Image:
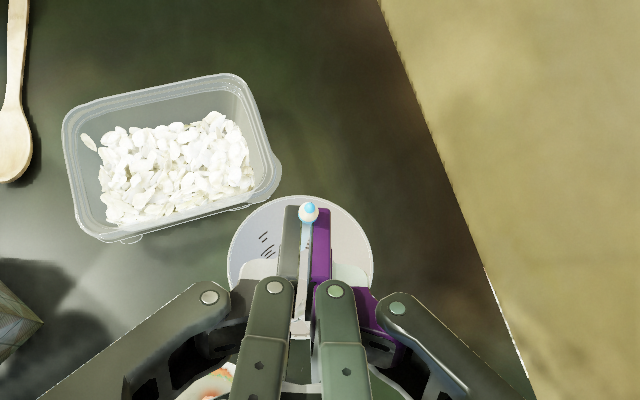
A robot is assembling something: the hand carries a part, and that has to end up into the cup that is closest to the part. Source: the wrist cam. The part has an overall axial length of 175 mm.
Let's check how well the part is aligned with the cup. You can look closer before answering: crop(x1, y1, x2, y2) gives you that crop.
crop(130, 90, 440, 400)
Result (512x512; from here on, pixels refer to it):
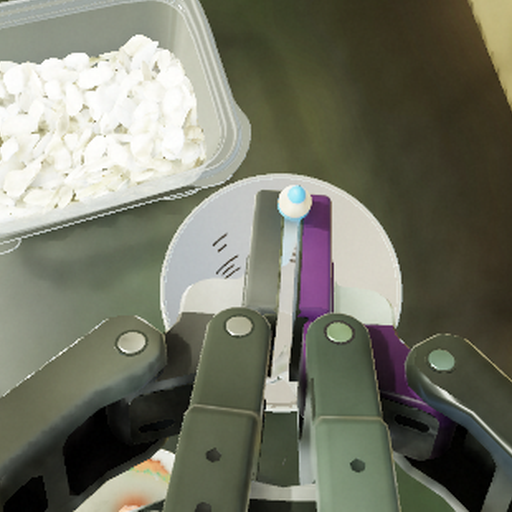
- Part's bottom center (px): (281, 257)
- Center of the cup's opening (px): (282, 286)
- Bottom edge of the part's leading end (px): (281, 266)
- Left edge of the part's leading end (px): (272, 257)
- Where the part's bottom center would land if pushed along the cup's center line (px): (280, 262)
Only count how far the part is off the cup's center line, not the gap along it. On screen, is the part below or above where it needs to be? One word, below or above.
above
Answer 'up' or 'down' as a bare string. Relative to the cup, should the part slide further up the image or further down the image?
down
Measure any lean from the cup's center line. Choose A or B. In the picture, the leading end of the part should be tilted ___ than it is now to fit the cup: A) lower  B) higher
A
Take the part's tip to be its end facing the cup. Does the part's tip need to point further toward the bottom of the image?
Yes
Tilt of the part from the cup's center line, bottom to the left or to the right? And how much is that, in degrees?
0.6° right
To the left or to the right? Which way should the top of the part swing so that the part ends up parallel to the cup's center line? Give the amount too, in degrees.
0.6° right
